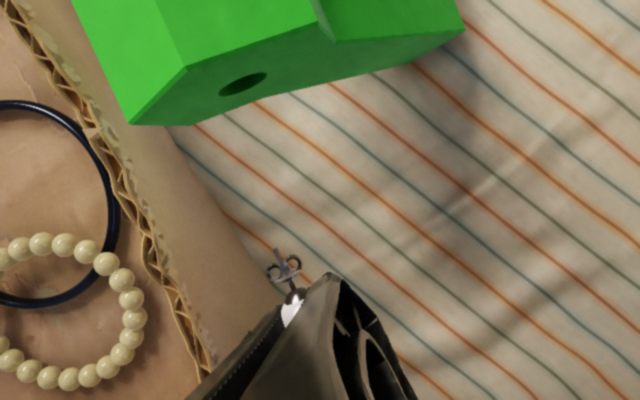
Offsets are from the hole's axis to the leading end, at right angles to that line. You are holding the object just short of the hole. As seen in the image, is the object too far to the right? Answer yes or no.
No

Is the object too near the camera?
Yes

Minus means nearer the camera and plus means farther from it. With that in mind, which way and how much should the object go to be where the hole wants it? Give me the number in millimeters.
+4.6 mm

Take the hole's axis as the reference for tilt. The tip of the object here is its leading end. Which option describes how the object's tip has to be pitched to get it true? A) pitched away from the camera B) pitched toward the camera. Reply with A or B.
A

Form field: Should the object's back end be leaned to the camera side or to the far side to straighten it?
The back end should be leaned 4° to the camera side.

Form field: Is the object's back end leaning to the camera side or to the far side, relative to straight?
The back end leans 4° to the far side.
